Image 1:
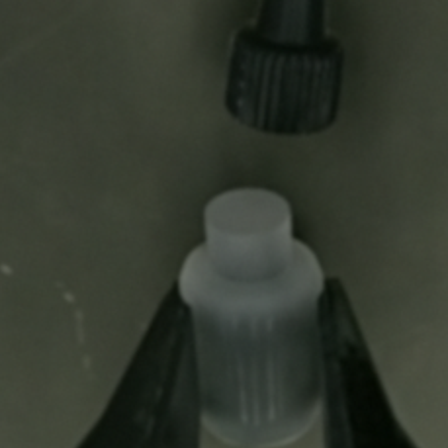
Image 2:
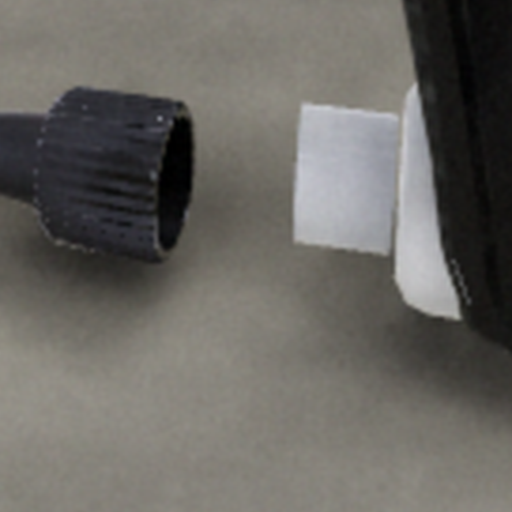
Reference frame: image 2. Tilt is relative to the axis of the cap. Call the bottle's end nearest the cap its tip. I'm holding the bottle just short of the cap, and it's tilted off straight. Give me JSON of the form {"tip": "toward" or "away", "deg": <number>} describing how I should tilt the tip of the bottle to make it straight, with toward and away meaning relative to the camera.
{"tip": "away", "deg": 6.2}
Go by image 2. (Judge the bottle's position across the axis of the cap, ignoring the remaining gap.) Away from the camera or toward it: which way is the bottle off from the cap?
toward
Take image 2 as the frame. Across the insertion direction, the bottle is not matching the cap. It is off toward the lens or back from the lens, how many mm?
Toward the lens, 7 mm.
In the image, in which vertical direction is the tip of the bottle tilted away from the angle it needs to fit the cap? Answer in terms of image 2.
Down
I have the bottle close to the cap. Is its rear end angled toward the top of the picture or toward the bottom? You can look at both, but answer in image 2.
Top
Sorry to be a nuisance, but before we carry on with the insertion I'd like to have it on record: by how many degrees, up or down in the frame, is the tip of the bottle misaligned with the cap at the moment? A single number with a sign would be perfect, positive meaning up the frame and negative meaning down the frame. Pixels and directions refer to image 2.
-4.8°
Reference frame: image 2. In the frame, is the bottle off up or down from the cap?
up
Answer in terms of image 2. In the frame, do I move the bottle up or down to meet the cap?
down
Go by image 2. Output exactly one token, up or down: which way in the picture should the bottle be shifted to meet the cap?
down
